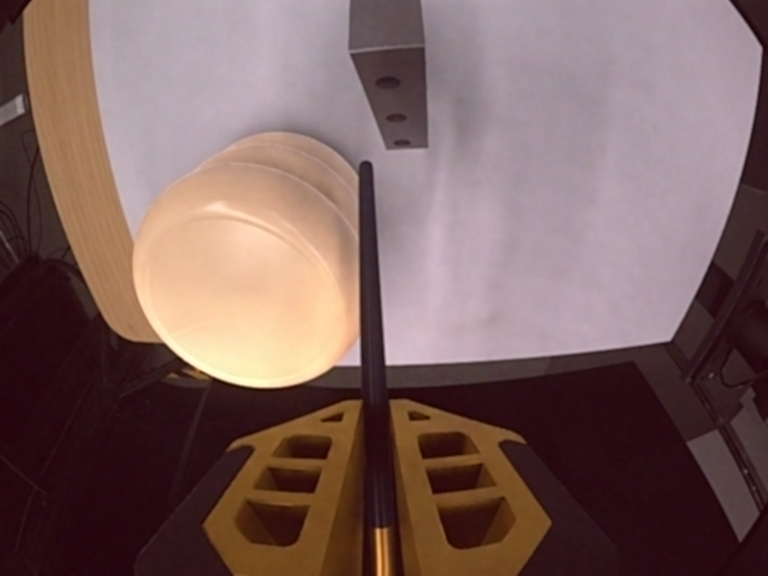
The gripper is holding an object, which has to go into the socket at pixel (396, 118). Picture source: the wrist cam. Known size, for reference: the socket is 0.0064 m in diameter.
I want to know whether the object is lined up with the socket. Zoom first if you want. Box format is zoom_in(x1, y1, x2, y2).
zoom_in(300, 80, 470, 250)
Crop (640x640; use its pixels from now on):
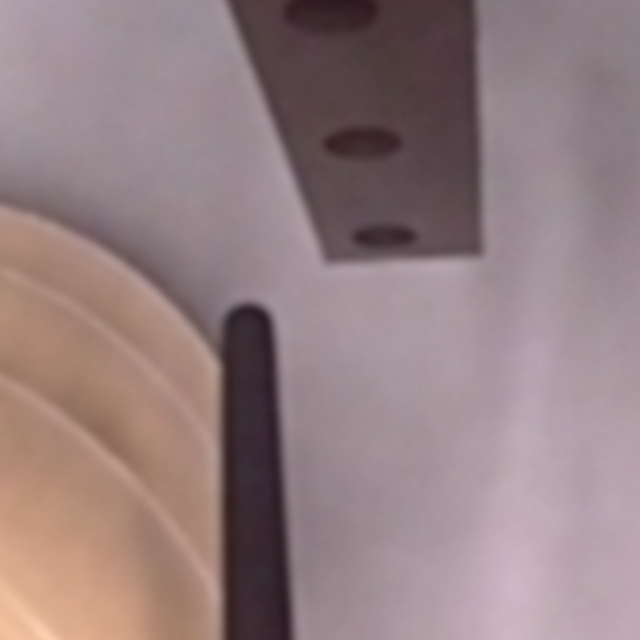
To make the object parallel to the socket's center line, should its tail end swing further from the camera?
yes
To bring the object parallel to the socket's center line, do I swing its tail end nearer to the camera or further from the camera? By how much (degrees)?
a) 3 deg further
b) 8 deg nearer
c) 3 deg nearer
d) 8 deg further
d
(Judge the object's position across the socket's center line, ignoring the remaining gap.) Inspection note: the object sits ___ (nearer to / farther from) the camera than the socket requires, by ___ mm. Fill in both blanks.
Farther from, 2.0 mm
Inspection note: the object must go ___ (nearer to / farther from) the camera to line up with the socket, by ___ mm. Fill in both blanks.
Nearer to, 2.0 mm
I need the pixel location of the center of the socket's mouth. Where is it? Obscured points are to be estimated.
[362, 143]
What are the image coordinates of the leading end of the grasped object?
[247, 305]
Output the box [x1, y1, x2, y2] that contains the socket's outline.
[322, 126, 402, 160]
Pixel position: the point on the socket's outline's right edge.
[402, 143]
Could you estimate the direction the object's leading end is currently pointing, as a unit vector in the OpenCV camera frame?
[-0.04, -0.99, 0.11]
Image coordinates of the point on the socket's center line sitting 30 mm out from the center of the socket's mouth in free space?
[374, 499]
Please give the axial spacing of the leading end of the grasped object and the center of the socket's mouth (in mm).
13.4 mm
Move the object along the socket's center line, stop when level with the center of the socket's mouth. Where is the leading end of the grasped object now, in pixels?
[245, 156]
